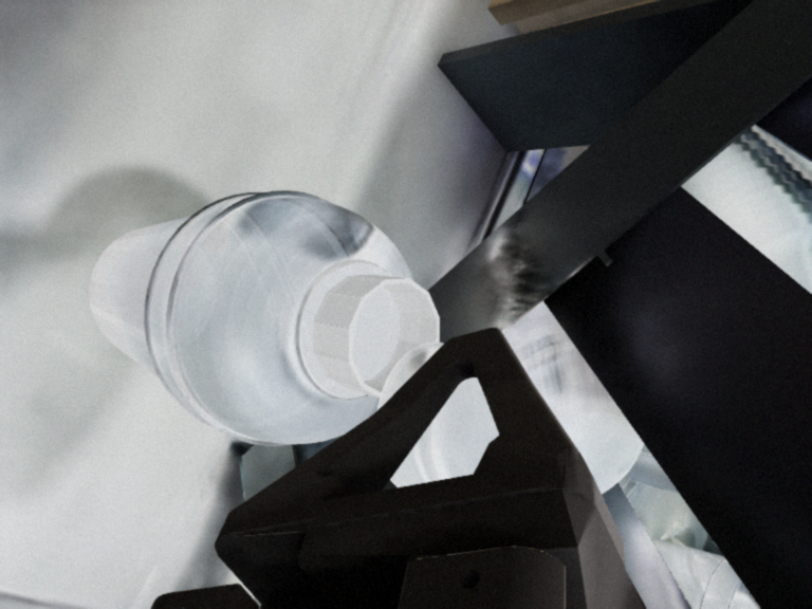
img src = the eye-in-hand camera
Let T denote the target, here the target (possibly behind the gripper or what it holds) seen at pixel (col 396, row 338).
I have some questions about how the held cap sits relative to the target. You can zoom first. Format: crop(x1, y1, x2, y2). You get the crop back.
crop(210, 239, 580, 609)
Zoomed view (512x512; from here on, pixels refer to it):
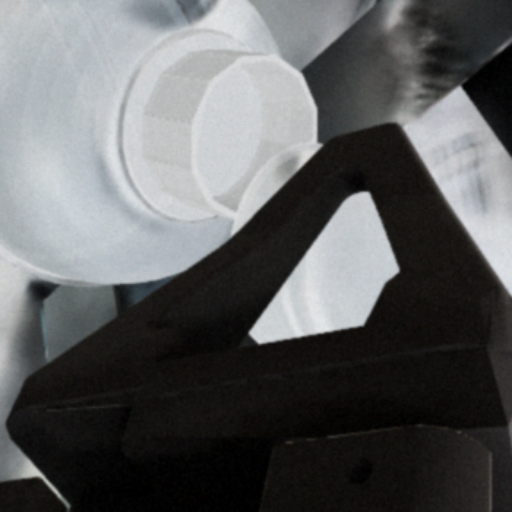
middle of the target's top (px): [257, 137]
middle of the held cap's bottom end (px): [305, 247]
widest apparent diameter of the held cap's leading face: 214 px
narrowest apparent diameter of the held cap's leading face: 141 px
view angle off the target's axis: 41.6°
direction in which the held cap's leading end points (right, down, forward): [-0.71, -0.03, 0.70]
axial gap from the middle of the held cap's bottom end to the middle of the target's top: 17.7 mm
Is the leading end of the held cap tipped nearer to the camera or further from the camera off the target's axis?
nearer
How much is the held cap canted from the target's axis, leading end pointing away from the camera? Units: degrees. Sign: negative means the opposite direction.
-3.0
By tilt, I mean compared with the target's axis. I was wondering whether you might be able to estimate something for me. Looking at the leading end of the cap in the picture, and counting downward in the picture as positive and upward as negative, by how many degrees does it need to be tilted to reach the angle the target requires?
-4.6°
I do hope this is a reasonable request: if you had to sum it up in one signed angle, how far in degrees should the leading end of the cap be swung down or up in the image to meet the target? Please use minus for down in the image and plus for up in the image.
+4.6°
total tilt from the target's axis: 5.5°
